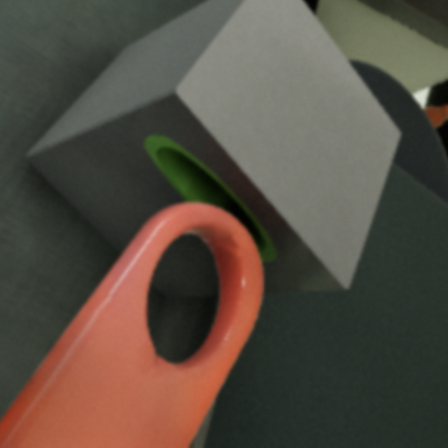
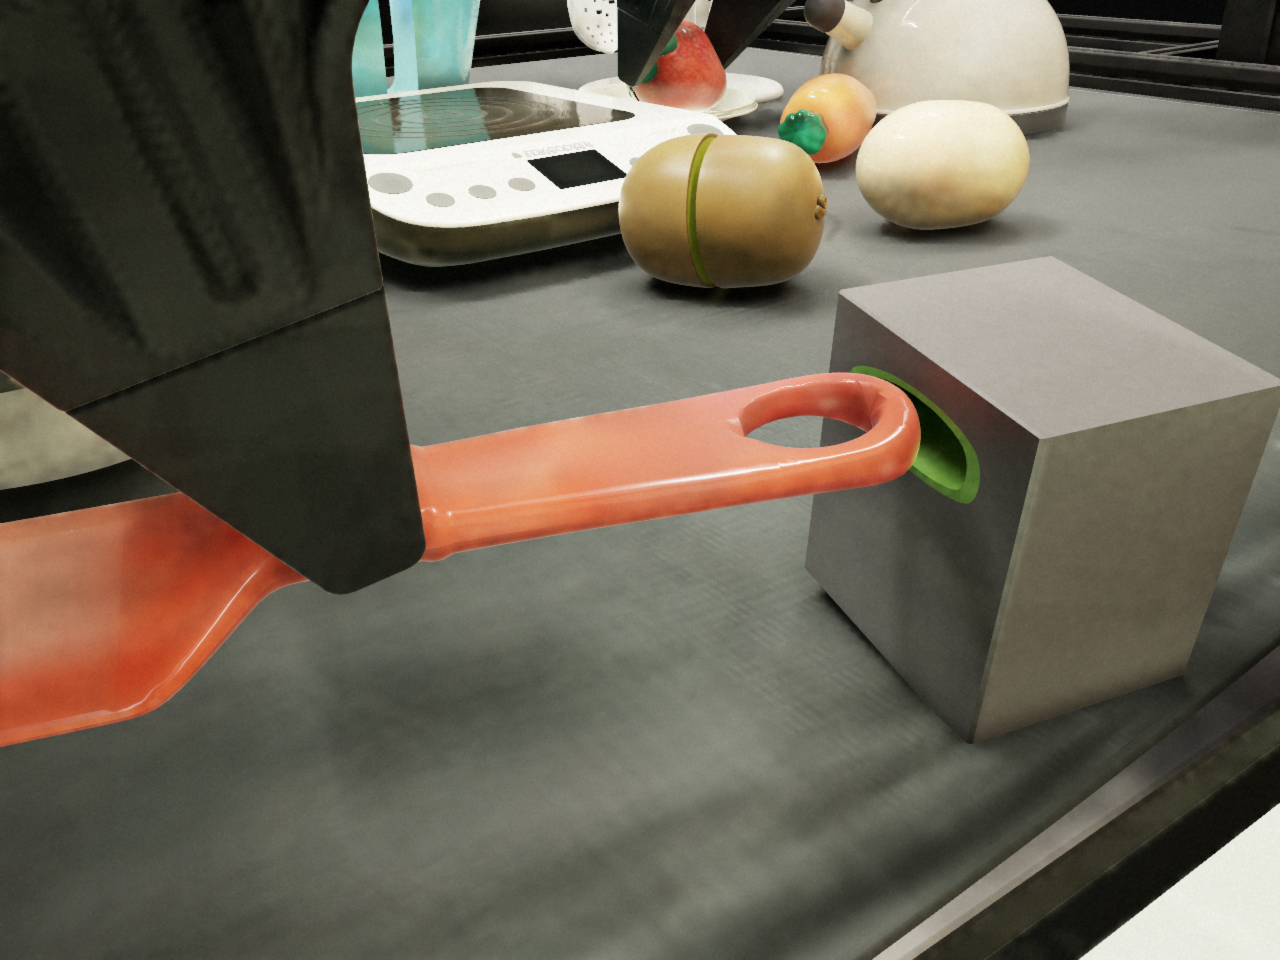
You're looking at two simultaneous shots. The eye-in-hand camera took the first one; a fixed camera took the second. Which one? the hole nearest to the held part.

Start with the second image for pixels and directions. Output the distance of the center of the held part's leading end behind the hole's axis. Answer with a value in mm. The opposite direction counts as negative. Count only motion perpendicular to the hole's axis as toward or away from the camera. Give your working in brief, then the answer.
The second image: leading end at (904, 412), hole at (908, 426)
The first image: leading end at (231, 224), hole at (212, 201)
Let g be the gap along the axis, d the offset away from the second image's camera, and s the offset downward in the second image
s ≈ -2.0 mm
In the second image it looks 0.2 mm out along the axis: 0.84 g + 0.55 d = 0.2
In the first image it looks 4.6 mm across the axis (right is positive): -1.0 d + 0.09 s = 4.6
Solving: g = 3.4 mm, d = -4.8 mm
Answer: -4.8
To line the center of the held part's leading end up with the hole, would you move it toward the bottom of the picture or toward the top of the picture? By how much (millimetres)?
Down, 2.0 mm
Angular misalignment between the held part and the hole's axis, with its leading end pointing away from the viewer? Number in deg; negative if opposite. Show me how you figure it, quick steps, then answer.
If it were straight, the held part would be seen about 57° from end-on
It's seen about 58° from end-on
Its back end leans 58 - 57 = 1° away from the viewer, so its leading end points toward the viewer
Answer: -1
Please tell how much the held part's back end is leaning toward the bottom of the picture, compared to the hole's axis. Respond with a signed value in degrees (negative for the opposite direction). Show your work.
Leading end at (904, 412)
50 mm back along its center line: (549, 481)
If it were straight, that would be at (553, 485)
The difference has a component of 4.2 px toward the top of the picture
At about 8.31 px/mm, that's 4.2 / 8.31 = 0.5 mm
Its back end leans asin(0.5 / 50) = 1° that way, so its leading end points toward the bottom of the picture
Answer: -1
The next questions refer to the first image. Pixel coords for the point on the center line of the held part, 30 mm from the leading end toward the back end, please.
(130, 400)
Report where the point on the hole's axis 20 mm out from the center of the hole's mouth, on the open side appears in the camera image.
(153, 302)
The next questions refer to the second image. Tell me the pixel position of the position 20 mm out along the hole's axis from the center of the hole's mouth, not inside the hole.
(782, 453)
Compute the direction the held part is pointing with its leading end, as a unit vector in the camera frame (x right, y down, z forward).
[0.93, -0.18, 0.32]
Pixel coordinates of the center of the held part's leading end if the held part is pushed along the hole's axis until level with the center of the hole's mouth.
(925, 408)
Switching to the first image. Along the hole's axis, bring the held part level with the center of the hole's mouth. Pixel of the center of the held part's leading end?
(240, 209)
